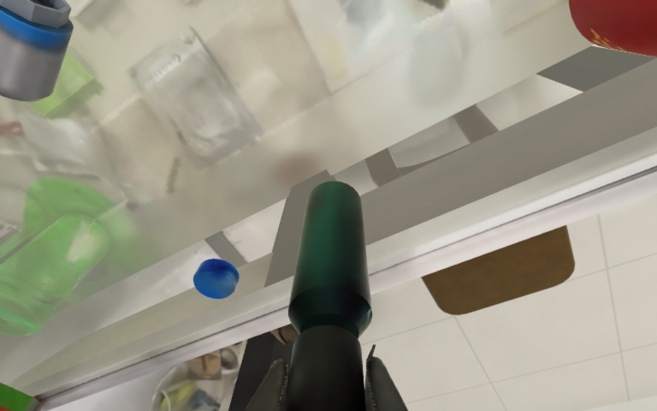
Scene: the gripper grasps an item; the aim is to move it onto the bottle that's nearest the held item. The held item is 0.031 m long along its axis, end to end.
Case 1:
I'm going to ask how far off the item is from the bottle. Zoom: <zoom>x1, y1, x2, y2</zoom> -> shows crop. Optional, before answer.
<zoom>240, 241, 410, 411</zoom>
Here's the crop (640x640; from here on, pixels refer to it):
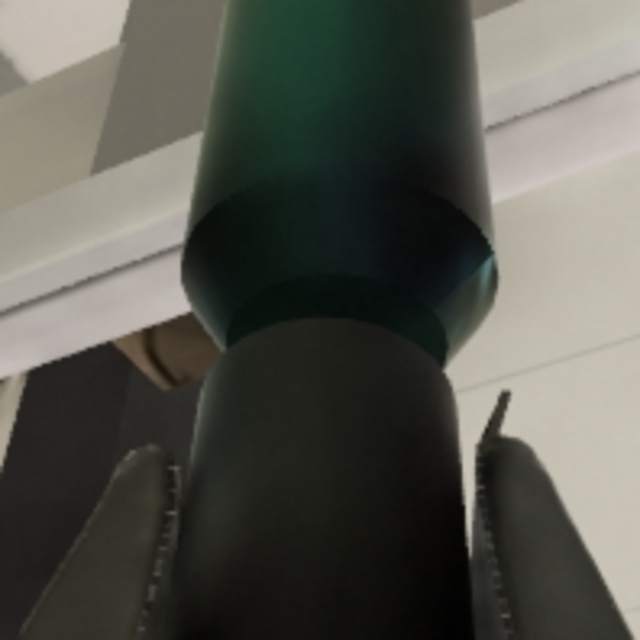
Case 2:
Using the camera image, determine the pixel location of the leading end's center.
[328, 412]
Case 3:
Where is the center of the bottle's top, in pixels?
[336, 346]
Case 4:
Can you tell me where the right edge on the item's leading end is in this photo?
[457, 417]
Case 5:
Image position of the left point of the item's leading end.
[199, 406]
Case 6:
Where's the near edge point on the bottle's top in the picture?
[339, 267]
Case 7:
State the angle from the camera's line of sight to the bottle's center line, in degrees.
54.3°
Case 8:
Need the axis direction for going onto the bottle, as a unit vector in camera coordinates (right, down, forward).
[0.03, -0.54, 0.84]
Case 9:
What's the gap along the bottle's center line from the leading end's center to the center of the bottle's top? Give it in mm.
5.8 mm
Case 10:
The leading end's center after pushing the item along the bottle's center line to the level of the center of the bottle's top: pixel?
[330, 350]
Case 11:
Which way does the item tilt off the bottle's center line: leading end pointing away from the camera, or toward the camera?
away
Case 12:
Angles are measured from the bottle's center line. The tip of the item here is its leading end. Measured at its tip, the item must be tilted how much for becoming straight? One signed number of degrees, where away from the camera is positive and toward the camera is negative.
-7.0°
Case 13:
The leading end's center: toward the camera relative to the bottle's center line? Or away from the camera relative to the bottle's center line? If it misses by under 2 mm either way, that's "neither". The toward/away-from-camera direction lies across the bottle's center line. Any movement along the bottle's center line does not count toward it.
neither
